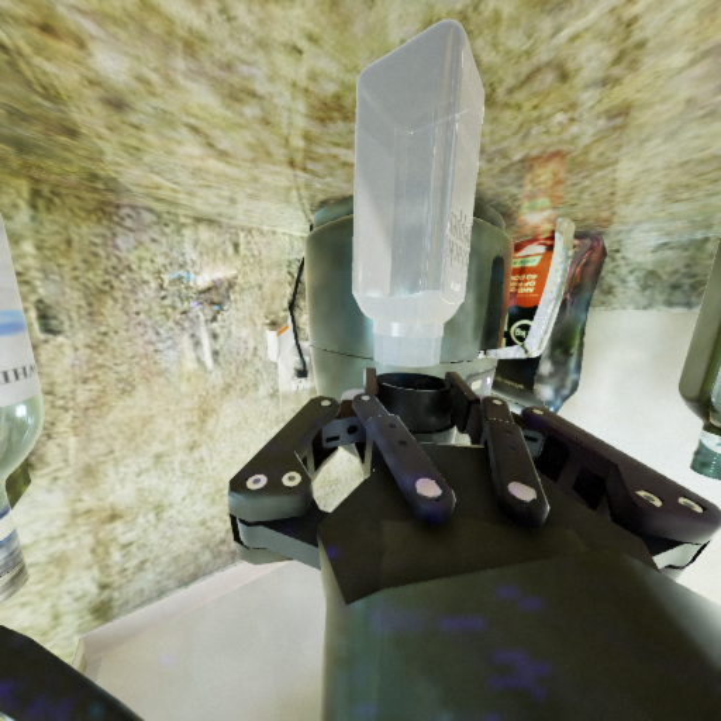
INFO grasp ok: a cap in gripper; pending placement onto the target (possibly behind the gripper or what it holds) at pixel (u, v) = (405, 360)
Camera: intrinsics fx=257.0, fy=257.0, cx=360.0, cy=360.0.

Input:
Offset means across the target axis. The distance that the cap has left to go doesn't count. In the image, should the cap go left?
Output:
Yes
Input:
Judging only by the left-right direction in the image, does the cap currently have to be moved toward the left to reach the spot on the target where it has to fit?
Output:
Yes
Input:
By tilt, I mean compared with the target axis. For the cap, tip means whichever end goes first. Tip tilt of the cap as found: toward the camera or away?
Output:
As found, the tip is tilted 3° away from the camera.
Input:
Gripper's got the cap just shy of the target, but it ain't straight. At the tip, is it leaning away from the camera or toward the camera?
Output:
Away
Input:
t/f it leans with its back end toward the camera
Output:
true
